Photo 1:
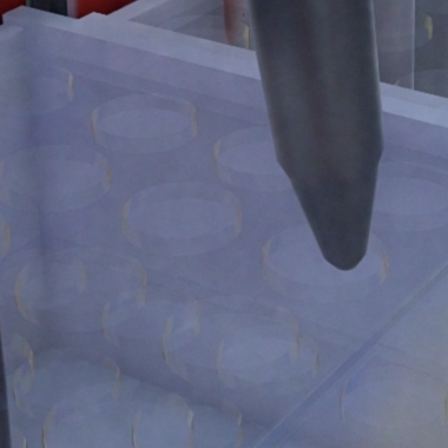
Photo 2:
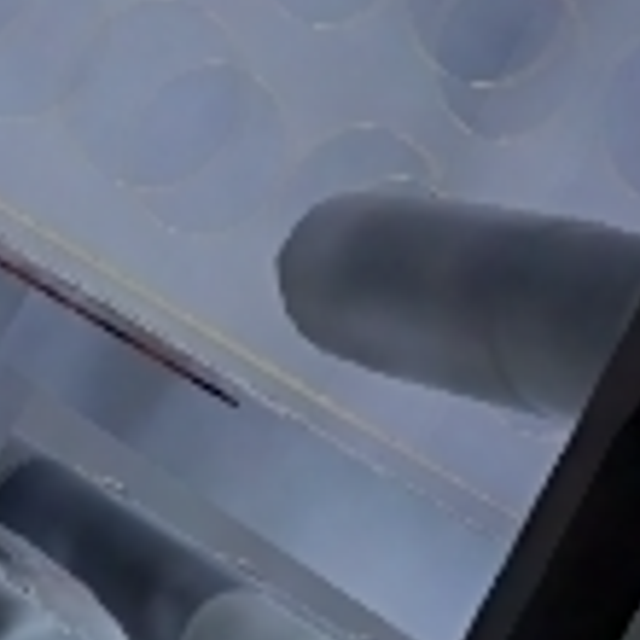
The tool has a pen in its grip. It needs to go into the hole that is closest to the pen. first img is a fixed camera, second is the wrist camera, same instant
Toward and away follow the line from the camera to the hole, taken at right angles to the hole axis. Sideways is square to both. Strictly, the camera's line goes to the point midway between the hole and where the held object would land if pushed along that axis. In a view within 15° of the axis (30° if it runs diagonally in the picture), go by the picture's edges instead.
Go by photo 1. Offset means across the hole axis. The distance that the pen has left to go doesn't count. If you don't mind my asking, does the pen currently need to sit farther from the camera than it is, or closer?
farther
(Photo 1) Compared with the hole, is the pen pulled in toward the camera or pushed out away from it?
Pulled in
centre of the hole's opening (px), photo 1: (325, 254)
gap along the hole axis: 2 mm
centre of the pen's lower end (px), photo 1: (346, 263)
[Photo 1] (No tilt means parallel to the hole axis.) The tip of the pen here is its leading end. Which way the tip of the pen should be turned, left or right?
It should be turned to the left.
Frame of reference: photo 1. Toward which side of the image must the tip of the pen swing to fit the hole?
Left
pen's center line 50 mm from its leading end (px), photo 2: (537, 314)
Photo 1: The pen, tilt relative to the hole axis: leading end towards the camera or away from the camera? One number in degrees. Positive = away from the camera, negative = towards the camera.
+7
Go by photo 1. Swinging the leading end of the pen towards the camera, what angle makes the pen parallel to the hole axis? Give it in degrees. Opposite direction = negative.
+7
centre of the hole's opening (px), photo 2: (365, 224)
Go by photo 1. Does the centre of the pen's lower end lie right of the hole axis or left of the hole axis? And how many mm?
right, 2 mm
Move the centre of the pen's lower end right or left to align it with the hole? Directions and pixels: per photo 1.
left
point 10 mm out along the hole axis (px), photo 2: (425, 255)
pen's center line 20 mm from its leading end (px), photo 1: (321, 88)
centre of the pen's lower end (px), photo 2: (301, 263)
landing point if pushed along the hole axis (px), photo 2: (288, 256)
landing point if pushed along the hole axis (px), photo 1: (345, 282)
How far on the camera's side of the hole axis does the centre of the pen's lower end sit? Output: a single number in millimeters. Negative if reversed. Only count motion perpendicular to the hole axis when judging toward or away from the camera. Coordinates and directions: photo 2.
+4
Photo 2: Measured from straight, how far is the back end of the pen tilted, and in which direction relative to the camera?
10°, toward the camera
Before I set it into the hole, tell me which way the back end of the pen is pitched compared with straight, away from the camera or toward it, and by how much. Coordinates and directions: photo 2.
Toward the camera by 10°
